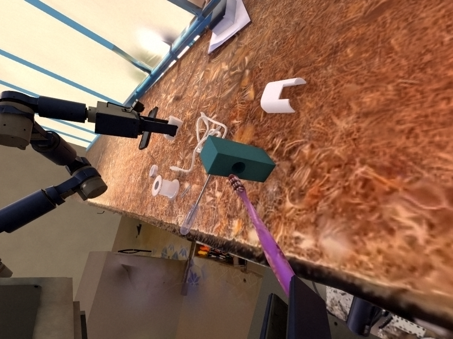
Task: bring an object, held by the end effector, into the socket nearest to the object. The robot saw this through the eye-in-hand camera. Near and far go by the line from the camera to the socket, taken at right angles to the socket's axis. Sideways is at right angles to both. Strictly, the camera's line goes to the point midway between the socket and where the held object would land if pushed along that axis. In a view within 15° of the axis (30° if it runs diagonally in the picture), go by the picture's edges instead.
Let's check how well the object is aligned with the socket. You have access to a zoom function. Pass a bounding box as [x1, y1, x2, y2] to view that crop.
[170, 140, 270, 240]
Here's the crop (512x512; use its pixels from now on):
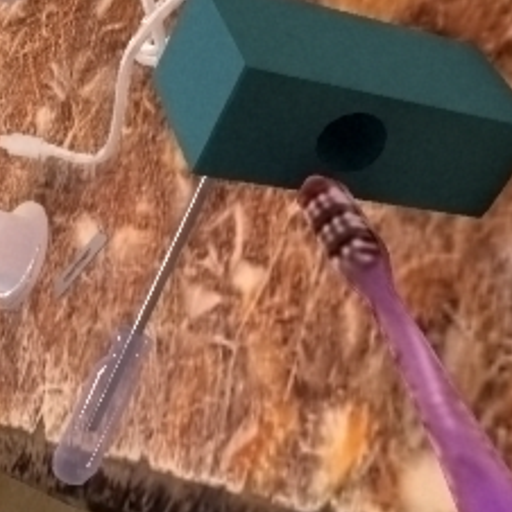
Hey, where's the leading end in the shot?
(316, 184)
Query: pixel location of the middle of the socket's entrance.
(351, 143)
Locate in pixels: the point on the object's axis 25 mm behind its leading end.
(356, 256)
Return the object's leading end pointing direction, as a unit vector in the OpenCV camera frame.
[-0.33, -0.61, 0.72]
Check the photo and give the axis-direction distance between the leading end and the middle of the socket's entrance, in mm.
4.8 mm
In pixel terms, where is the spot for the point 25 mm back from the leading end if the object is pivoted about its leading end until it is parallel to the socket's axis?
(355, 257)
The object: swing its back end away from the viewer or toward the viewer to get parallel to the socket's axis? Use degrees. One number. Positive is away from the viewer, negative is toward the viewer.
0
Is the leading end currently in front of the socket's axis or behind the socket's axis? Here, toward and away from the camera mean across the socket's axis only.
Behind
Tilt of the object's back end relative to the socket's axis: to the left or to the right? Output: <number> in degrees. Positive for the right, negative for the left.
1
